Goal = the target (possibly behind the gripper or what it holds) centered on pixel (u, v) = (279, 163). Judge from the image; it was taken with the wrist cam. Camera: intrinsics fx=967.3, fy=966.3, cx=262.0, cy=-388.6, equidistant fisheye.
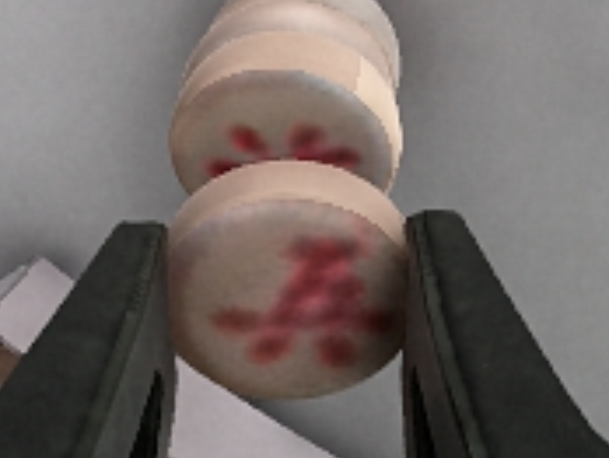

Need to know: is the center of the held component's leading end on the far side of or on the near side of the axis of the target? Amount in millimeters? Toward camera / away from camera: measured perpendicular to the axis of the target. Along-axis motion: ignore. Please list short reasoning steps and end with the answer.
Leading end at [288, 260], target at [279, 163]
Gap along the axis ≈ 10.6 mm
Pushed straight on, it lands at [299, 202]
Its miss has a component of 35.3 px to the far side
Scale that way ≈ 6.69 px/mm
Offset = 35.3 / 6.69 = 5.3 mm
=> 5.3 mm to the far side

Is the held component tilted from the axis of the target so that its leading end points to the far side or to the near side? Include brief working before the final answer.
If it were straight, the held component would be seen about 42° from end-on
It's seen about 30° from end-on
Its tail end leans 42 - 30 = 12° to the near side, so its leading end points to the far side
=> far side

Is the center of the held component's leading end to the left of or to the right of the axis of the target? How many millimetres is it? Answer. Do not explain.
3.0 mm right

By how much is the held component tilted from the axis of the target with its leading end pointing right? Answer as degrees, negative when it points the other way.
-4

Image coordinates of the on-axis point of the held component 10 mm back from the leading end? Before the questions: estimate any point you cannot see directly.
[287, 309]

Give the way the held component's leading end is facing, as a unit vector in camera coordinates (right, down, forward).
[0.04, 0.14, 0.99]
